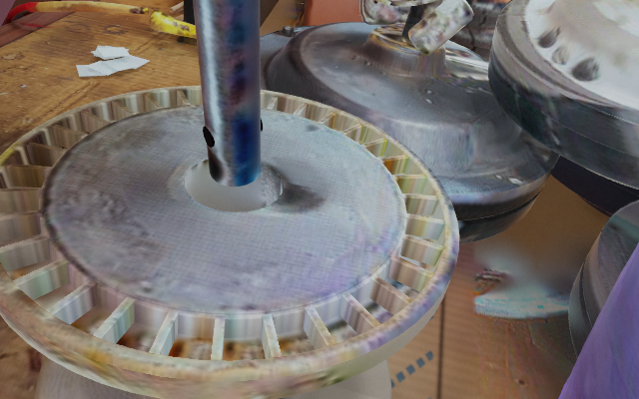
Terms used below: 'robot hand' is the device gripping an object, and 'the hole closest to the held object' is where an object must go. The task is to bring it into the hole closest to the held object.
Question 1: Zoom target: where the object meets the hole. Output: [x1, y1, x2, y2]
[90, 0, 390, 300]
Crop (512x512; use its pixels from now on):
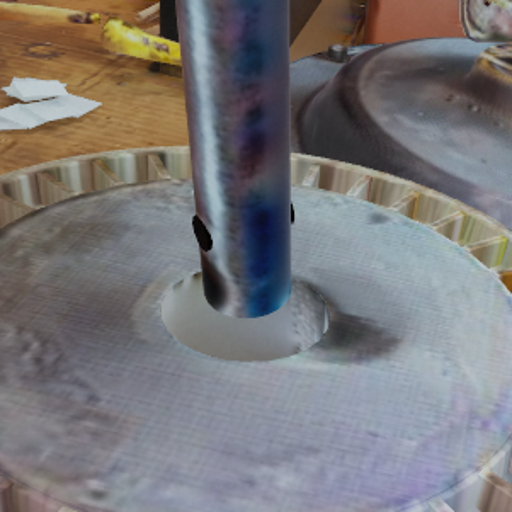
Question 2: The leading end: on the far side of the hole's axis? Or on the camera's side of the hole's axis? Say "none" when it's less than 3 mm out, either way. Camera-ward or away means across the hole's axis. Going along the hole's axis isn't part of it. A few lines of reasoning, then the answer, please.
Leading end at (247, 290), hole at (246, 310)
Gap along the axis ≈ 4.3 mm
Pushed straight in, it lands at (246, 311)
Its miss has a component of 1.2 px towards the camera
Scale that way ≈ 3.48 px/mm
Offset = 1.2 / 3.48 = 0.3 mm
Final answer: none
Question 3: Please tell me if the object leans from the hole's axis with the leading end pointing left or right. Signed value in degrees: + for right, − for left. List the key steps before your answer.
Leading end at (247, 290)
30 mm back along its center line: (239, 126)
If it were straight, that would be at (257, 113)
The difference has a component of 17.6 px left
At about 7.27 px/mm, that's 17.6 / 7.27 = 2.4 mm
Its tail end leans asin(2.4 / 30) = 5° that way, so its leading end points right
Final answer: 5
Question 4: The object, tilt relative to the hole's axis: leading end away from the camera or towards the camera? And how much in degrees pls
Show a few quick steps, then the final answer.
If it were straight, the object would be seen about 57° from end-on
It's seen about 49° from end-on
Its tail end leans 57 - 49 = 8° towards the camera, so its leading end points away from the camera
Final answer: 8 degrees away
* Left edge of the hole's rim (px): (160, 305)
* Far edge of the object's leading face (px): (248, 262)
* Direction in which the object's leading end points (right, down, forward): [-0.07, 0.71, 0.70]
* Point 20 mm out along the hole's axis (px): (252, 201)
